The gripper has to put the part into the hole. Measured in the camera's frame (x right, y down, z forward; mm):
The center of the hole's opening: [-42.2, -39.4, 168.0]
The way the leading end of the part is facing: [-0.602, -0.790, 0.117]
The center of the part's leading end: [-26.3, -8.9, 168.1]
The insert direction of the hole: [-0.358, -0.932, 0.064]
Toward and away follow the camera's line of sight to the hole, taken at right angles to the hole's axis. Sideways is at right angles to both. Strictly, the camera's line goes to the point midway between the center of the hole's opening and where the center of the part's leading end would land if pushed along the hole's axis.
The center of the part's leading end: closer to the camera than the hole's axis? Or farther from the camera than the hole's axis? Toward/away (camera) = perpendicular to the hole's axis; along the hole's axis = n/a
Farther
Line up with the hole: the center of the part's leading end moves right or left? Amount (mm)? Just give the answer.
Left, 4.2 mm
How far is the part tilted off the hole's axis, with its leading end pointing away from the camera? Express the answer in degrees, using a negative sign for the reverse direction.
6
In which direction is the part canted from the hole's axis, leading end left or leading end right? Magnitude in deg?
Left, 16°
